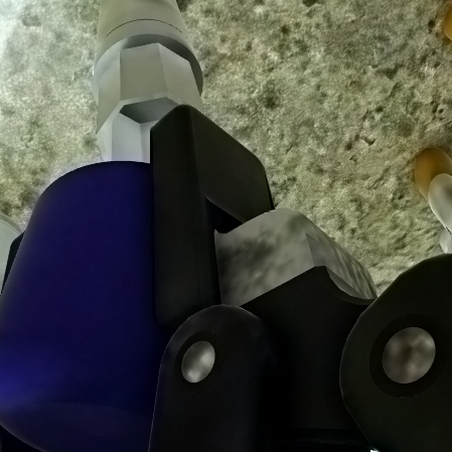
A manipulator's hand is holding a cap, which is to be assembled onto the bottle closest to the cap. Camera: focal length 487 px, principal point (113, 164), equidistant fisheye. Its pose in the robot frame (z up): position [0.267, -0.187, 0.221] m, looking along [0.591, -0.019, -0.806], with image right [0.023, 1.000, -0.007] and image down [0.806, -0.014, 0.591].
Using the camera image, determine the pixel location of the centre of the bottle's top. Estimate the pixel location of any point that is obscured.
(154, 143)
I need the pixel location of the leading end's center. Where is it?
(130, 245)
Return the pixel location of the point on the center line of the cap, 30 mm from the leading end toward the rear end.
(104, 399)
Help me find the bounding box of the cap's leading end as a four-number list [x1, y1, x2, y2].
[31, 160, 234, 307]
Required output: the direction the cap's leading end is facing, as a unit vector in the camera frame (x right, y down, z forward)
[0.14, -0.58, 0.80]
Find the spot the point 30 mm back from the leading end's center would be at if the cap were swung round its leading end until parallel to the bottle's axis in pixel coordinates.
(134, 401)
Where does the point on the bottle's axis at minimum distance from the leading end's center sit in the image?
(168, 276)
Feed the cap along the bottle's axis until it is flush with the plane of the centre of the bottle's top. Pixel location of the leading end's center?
(127, 114)
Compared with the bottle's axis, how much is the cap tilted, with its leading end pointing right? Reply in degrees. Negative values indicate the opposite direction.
8
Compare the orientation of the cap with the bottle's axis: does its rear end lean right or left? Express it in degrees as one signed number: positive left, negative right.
8
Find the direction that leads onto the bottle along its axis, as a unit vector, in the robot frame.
[0.00, 0.00, -1.00]
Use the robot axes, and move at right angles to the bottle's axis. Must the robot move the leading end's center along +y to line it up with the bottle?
Yes
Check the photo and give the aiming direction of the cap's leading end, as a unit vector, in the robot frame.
[0.01, 0.13, -0.99]
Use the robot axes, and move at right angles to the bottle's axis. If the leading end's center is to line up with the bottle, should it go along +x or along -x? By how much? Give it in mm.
+x, 9 mm
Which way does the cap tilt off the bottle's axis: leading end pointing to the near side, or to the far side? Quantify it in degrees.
Far side, 1°
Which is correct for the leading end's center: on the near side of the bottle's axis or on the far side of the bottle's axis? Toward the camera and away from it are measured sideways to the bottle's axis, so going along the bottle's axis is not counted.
Near side
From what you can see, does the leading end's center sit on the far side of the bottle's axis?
No
